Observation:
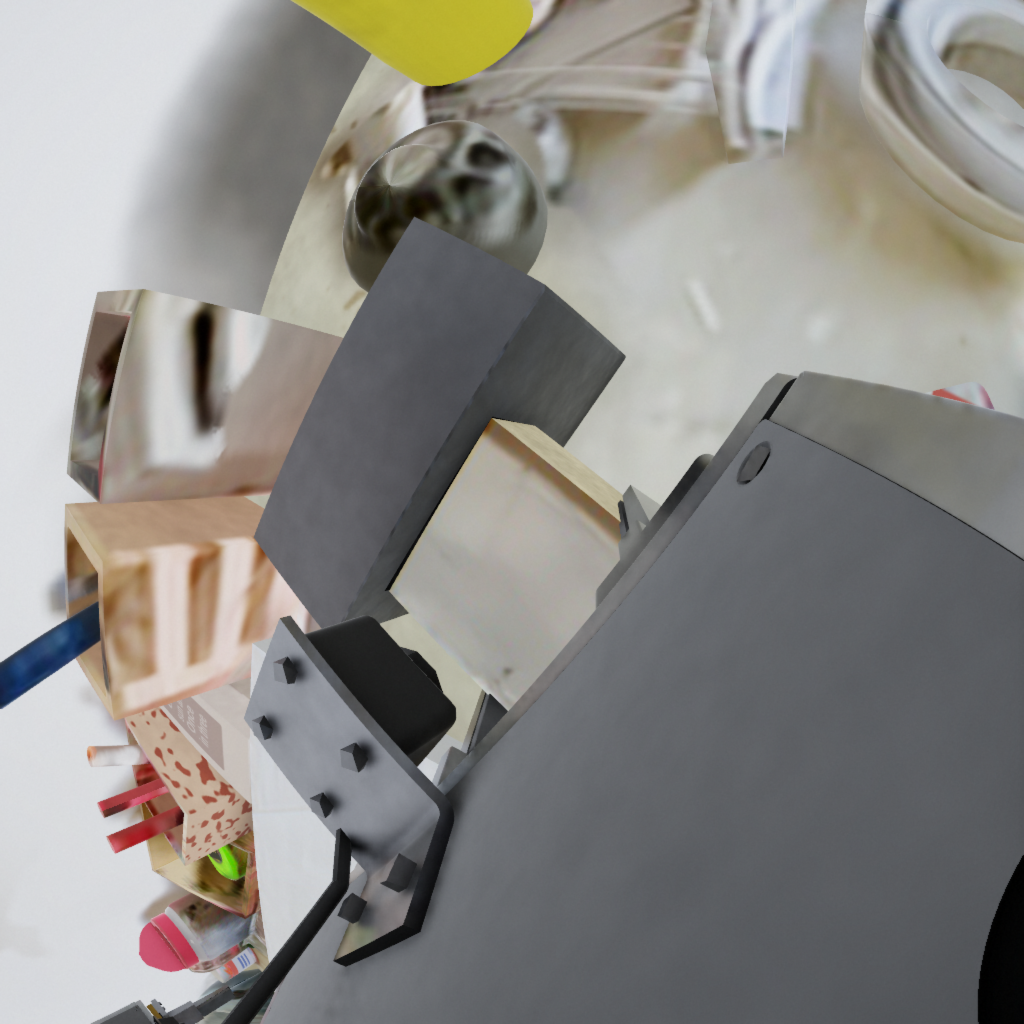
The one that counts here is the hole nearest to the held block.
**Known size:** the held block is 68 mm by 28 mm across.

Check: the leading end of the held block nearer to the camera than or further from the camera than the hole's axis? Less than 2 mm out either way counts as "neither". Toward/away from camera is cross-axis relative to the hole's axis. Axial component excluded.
neither
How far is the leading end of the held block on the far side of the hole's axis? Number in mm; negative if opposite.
-0.6
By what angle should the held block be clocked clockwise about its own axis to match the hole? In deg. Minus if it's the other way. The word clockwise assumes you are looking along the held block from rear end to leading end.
2
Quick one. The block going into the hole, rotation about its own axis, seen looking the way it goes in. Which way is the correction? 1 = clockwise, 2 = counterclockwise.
1
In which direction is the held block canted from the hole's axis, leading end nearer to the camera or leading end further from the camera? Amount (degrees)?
further, 1 degree
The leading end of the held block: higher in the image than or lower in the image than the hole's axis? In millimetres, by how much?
higher, 0.4 mm
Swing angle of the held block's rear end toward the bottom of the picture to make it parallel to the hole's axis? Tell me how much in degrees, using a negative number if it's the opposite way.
0
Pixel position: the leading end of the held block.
[460, 508]
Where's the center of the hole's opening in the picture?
[458, 508]
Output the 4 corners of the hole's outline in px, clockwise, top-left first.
[492, 416], [534, 426], [434, 577], [384, 591]
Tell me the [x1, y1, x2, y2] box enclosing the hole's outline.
[384, 416, 534, 591]
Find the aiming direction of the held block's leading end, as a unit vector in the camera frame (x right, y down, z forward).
[-0.71, -0.62, 0.33]
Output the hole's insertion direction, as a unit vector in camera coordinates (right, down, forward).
[-0.71, -0.63, 0.32]
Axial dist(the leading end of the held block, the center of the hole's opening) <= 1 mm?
yes
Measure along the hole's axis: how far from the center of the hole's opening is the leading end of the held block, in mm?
0.9 mm
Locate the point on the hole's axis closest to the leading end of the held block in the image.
[460, 510]
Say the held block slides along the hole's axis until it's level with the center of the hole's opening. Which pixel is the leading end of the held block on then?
[458, 507]
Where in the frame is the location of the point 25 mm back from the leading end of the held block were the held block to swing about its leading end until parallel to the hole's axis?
[515, 559]
